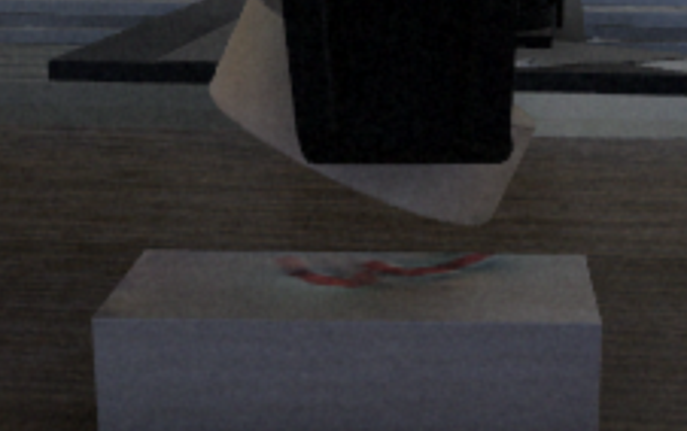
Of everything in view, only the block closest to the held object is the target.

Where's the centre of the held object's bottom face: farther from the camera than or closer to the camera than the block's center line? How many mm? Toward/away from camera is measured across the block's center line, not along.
Farther, 15.7 mm
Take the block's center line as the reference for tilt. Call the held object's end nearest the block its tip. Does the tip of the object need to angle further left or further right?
Further right
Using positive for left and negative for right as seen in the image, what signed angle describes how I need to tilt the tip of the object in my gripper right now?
-25.4°
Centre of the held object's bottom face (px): (351, 154)
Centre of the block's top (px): (356, 282)
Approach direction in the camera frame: [-0.02, 0.97, 0.25]
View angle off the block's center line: 72.7°
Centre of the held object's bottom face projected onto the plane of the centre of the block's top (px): (352, 248)
